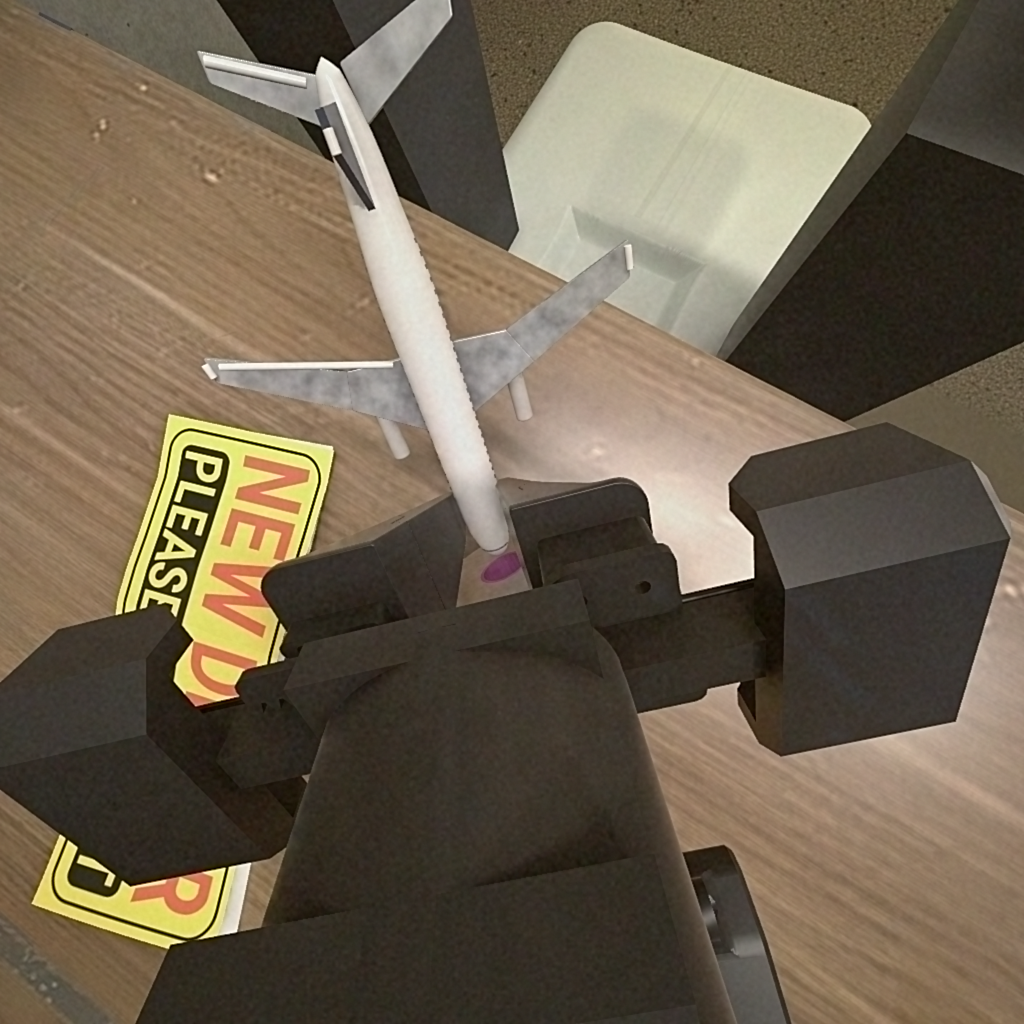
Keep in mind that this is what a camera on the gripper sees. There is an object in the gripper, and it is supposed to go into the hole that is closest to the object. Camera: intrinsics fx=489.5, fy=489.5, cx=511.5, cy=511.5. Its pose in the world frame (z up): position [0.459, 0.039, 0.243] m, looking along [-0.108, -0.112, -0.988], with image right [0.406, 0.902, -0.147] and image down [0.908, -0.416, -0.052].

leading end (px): (498, 552)
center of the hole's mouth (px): (504, 566)
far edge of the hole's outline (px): (500, 557)
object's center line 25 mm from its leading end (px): (479, 501)
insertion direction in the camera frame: [0.43, 0.84, 0.33]
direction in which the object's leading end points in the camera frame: [0.25, 0.77, 0.58]
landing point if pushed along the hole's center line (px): (503, 561)
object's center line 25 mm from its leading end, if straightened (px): (468, 497)
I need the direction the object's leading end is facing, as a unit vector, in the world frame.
[0.74, -0.16, -0.65]
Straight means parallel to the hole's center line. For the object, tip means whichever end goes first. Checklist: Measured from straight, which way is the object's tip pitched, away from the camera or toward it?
The tip is pitched 17° away from the camera.
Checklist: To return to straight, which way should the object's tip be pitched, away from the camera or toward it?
The tip should be pitched 17° toward the camera.
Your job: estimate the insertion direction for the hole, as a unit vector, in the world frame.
[0.90, 0.00, -0.43]
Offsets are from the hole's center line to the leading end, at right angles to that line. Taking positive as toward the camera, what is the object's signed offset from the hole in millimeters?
-4 mm
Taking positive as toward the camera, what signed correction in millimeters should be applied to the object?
+4 mm
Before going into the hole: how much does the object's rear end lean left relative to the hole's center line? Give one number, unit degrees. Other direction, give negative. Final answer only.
-6
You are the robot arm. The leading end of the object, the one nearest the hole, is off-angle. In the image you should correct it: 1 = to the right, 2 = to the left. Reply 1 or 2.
1
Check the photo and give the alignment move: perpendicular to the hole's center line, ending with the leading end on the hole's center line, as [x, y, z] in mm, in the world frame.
[1.9, 0.4, 4.0]
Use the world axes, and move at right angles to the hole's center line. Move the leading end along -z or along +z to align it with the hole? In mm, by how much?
4 mm +z
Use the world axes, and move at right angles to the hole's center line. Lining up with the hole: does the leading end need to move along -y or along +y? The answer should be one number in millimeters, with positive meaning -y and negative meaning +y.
0
